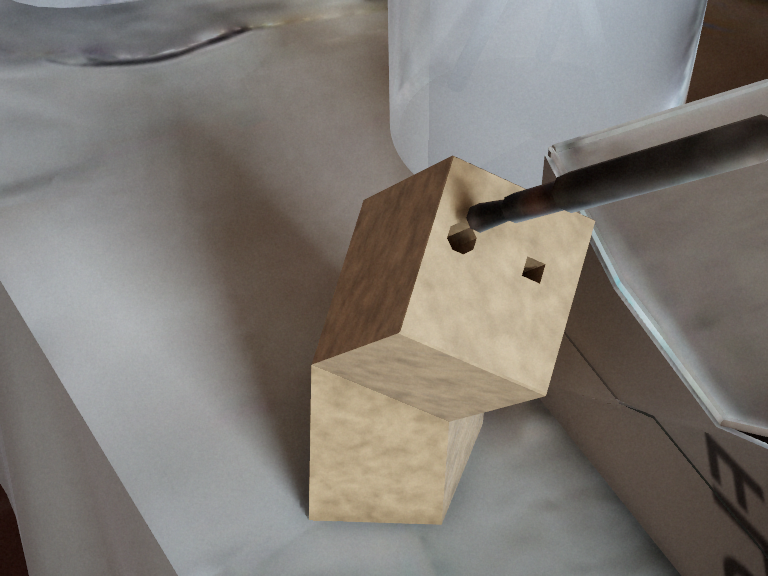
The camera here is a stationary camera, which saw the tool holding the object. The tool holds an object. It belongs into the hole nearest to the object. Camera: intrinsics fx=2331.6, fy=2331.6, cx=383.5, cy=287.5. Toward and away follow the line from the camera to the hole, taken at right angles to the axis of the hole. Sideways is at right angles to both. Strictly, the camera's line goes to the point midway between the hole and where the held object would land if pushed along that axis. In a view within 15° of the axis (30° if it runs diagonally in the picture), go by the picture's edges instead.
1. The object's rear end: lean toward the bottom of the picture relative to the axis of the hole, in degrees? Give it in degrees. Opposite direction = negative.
3.5
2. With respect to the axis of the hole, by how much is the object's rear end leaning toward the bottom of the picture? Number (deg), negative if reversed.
3.5
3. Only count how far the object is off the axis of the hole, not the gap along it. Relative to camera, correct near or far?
Near
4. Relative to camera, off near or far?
Far
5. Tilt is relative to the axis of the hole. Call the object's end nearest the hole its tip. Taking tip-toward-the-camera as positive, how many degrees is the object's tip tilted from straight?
-3.0 degrees
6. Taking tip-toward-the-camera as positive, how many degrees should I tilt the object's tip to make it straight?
3.0 degrees
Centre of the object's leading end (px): [477, 218]
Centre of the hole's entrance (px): [461, 238]
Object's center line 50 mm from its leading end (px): [576, 190]
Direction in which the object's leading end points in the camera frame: [-0.39, 0.09, 0.92]
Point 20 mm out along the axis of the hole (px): [500, 221]
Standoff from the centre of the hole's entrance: 5.8 mm
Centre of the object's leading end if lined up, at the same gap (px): [472, 233]
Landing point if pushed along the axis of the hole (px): [466, 223]
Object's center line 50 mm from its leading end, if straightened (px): [580, 173]
